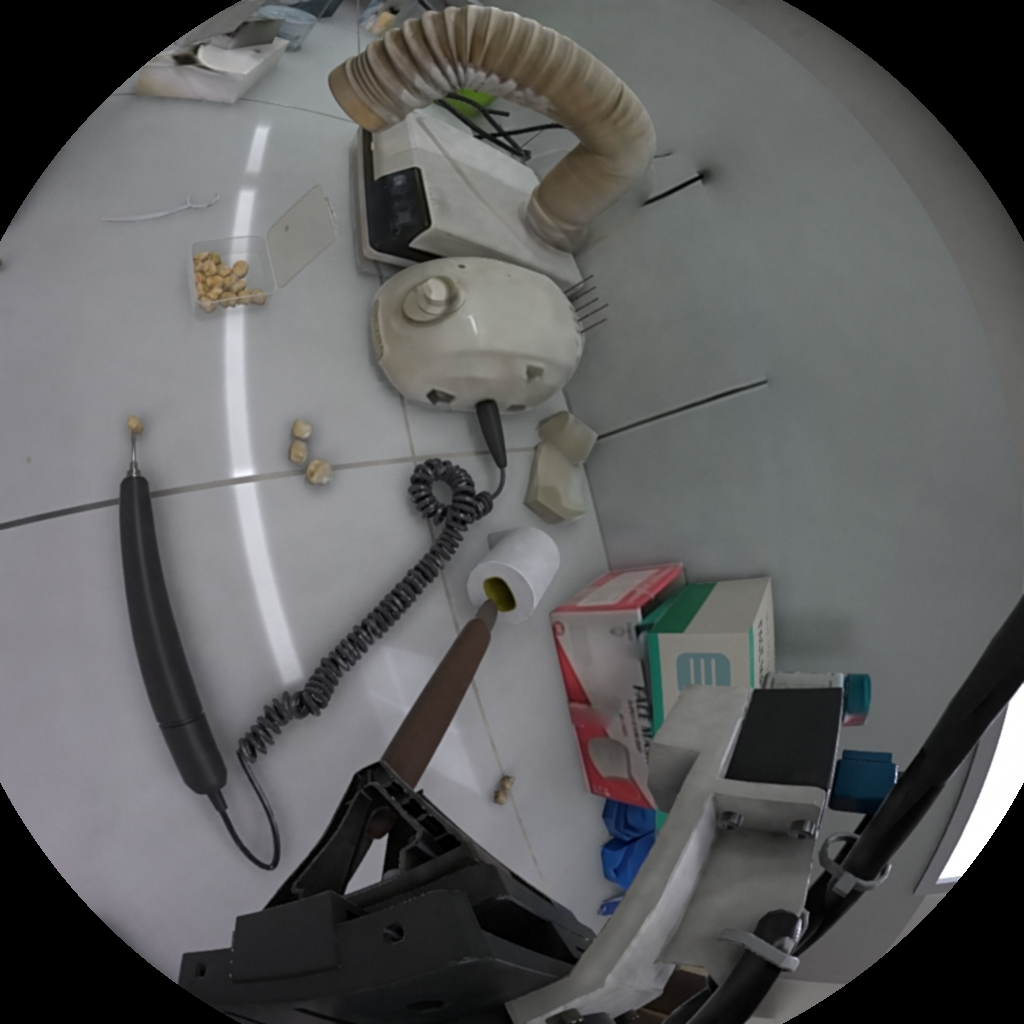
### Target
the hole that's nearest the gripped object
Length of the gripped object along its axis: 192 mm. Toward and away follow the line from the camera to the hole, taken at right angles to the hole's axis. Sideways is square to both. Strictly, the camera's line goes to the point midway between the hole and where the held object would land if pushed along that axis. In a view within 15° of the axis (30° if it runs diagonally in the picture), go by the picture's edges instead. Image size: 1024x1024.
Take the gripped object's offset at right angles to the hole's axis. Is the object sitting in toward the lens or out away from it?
out
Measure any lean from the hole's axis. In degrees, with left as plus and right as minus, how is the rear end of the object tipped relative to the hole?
-5°
